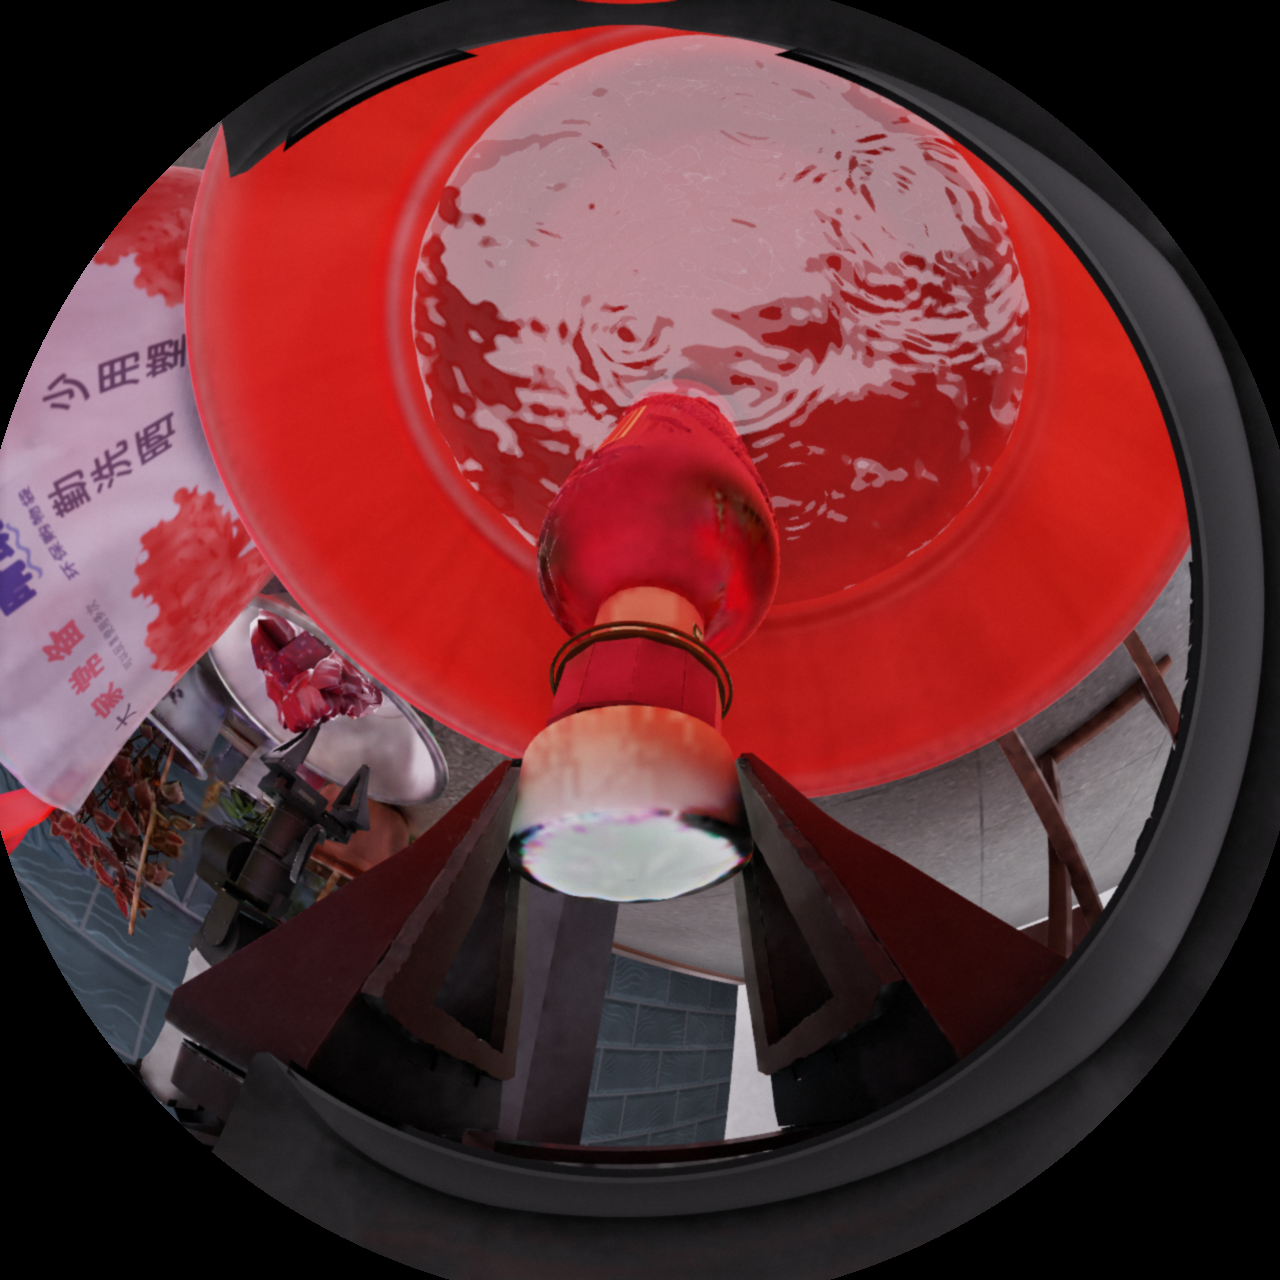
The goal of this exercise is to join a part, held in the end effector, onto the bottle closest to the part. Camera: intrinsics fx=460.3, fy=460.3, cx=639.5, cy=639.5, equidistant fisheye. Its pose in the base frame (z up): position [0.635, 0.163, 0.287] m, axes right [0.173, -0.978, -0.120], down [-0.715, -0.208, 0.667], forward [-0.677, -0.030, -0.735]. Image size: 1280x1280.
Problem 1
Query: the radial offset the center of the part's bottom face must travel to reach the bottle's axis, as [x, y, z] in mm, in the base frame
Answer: [-0.3, 0.1, 0.0]
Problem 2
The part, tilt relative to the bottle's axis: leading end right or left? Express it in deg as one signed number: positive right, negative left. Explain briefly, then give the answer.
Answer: Leading end at (628, 773)
20 mm back along its center line: (629, 858)
If it were straight, that would be at (614, 859)
The difference has a component of 15.1 px right
At about 5.22 px/mm, that's 15.1 / 5.22 = 2.9 mm
Its back end leans asin(2.9 / 20) = 8° that way, so its leading end points left
So: -8
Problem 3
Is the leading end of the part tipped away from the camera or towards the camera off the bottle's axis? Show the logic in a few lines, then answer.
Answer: Leading end at (628, 773)
20 mm back along its center line: (629, 858)
If it were straight, that would be at (614, 859)
The difference has a component of 2.2 px towards the camera
At about 1.73 px/mm, that's 2.2 / 1.73 = 1.3 mm
Its back end leans asin(1.3 / 20) = 4° that way, so its leading end points away from the camera
So: Away
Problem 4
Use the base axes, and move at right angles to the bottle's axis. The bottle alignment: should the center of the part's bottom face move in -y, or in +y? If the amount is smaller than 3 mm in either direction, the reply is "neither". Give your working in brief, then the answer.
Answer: Move right ≈ -0.2 mm, along [0.07, -1.00, 0.00]
Move away from the camera ≈ 0.3 mm, along [-1.00, -0.07, 0.00]
y: -0.2 × -1.0 + 0.3 × -0.07 = 0.2 mm
So: neither
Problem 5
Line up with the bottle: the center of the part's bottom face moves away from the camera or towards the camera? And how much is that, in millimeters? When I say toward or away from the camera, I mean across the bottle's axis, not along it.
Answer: Away, 0.3 mm
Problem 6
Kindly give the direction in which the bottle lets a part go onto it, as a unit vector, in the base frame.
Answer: [0.00, 0.00, -1.00]
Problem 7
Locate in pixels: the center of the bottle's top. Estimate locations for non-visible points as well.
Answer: (629, 758)
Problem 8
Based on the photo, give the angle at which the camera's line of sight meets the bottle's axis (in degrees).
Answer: 57 degrees
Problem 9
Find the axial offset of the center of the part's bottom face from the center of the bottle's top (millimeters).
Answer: 4.1 mm
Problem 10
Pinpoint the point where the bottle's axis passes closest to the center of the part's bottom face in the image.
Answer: (627, 774)
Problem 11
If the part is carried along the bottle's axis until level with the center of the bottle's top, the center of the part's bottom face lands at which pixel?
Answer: (630, 758)
